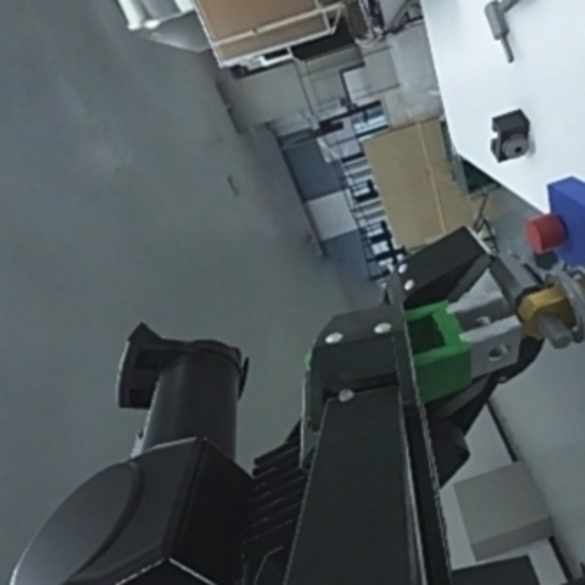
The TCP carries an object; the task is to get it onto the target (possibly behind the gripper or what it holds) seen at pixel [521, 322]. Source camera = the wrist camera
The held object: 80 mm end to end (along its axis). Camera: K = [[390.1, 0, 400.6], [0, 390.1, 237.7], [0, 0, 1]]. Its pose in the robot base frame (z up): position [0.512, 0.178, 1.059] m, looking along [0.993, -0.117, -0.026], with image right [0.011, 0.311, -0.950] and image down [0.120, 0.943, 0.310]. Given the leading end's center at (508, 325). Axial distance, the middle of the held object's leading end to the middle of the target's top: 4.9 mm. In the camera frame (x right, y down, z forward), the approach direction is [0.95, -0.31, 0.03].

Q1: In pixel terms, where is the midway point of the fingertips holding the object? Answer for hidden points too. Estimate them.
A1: (378, 353)
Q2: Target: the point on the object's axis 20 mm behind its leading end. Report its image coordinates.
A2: (462, 341)
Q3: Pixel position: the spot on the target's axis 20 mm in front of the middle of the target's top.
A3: (473, 338)
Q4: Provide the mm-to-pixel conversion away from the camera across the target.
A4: 0.6
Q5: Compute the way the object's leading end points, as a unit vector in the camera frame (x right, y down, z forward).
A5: [0.95, -0.28, 0.14]
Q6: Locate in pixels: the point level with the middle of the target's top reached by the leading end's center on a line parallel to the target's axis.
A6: (519, 321)
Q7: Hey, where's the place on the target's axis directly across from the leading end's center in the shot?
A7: (509, 326)
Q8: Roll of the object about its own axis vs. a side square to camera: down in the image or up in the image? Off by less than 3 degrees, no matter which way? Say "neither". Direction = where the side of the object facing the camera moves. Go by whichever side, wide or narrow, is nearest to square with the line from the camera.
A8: Up
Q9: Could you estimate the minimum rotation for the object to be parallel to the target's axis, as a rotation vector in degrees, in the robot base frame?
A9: [-1, 7, 0]
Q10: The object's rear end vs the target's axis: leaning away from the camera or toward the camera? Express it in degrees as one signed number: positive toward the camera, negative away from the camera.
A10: 7
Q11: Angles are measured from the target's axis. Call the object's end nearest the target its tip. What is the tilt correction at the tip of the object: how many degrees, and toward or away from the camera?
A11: 7° toward the camera
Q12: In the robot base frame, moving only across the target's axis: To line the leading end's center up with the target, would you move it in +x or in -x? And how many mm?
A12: Unclear from this view: probably between 9.0 mm -x and 1.0 mm +x. A closer look or another angle would help.
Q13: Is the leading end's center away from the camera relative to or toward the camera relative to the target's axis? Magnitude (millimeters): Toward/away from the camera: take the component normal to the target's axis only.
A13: Hard to tell from this view: somewhere between 9.0 mm toward and 4.0 mm away. I'd look again from closer, or from another side.
